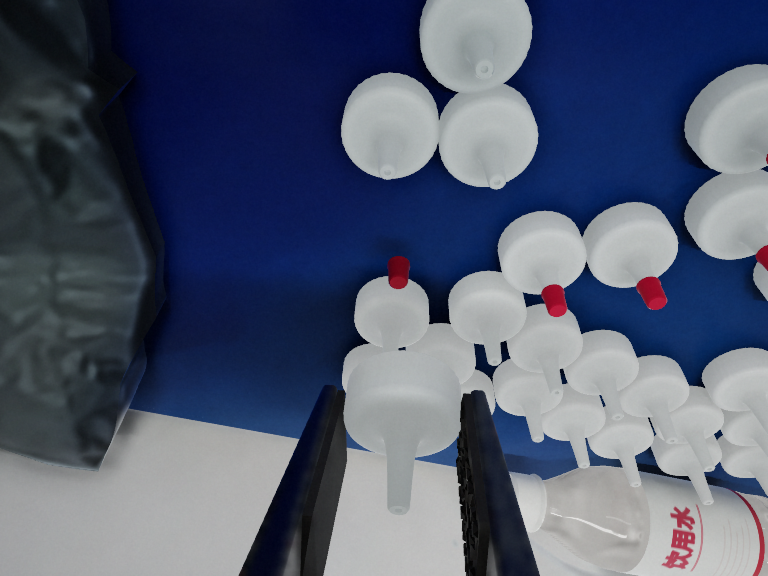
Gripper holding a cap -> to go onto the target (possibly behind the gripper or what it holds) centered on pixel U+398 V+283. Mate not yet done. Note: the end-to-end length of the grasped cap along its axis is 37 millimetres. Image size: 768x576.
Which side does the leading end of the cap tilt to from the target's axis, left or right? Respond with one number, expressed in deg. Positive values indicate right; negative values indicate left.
1
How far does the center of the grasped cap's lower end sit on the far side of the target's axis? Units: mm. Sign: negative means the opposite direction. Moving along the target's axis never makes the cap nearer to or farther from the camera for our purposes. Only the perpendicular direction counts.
4.6
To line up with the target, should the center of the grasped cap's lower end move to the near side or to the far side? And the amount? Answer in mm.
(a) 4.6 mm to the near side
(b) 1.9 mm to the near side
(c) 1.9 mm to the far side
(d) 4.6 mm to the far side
a
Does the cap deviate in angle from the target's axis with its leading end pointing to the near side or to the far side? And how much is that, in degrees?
0°
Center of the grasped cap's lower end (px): [403, 388]
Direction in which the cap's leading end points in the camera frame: [0.06, -0.65, 0.76]
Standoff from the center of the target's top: 42.3 mm
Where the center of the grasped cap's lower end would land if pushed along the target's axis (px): [405, 293]
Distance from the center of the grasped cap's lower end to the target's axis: 5.2 mm
